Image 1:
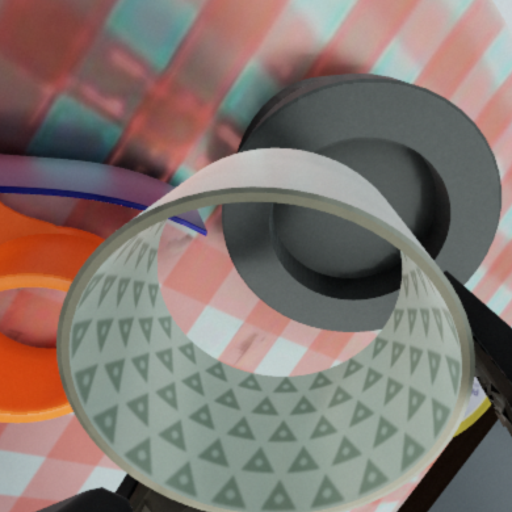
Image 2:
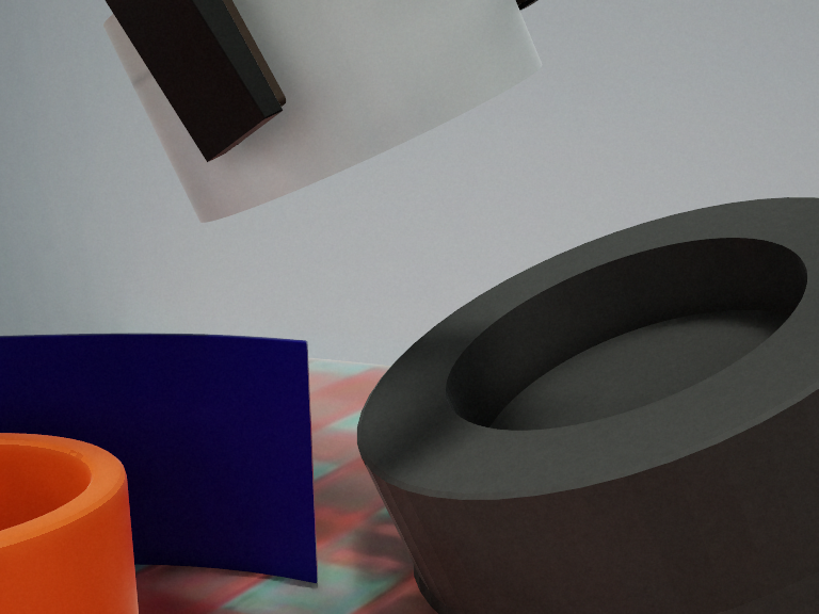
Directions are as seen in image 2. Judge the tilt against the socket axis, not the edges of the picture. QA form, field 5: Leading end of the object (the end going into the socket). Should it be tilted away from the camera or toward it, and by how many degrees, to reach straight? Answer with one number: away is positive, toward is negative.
6°
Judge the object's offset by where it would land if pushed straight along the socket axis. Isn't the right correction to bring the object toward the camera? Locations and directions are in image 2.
Yes
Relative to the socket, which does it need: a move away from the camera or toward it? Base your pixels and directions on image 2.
toward
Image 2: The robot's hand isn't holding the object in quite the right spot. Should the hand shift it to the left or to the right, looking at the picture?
It should shift it to the right.
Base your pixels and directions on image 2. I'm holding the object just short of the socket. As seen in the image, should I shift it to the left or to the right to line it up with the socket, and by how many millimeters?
To the right, 34.7 mm
